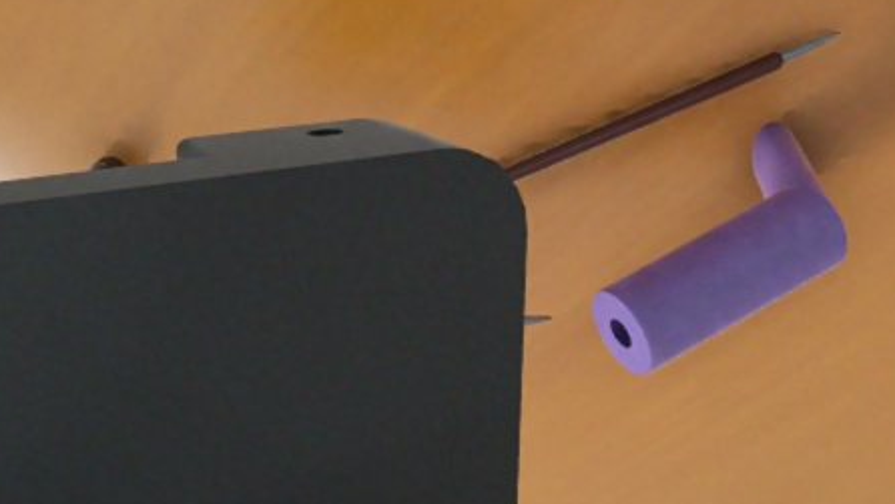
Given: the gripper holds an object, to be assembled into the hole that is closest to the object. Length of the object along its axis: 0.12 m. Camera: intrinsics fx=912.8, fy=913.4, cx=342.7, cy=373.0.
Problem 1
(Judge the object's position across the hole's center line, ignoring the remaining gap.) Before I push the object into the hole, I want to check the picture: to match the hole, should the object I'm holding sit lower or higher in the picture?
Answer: lower

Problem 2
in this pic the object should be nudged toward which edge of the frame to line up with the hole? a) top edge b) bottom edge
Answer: b

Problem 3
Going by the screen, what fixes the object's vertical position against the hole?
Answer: Bring it lower

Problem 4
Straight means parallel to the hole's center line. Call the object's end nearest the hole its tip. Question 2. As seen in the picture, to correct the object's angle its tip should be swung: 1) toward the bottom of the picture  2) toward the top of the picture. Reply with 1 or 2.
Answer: 2

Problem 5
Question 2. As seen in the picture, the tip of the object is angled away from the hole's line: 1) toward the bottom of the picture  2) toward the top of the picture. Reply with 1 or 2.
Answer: 1

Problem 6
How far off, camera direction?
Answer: 5.7 mm too far from the camera.

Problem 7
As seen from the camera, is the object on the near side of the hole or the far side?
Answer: far

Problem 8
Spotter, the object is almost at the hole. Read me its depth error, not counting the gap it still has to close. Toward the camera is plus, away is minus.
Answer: -5.7 mm
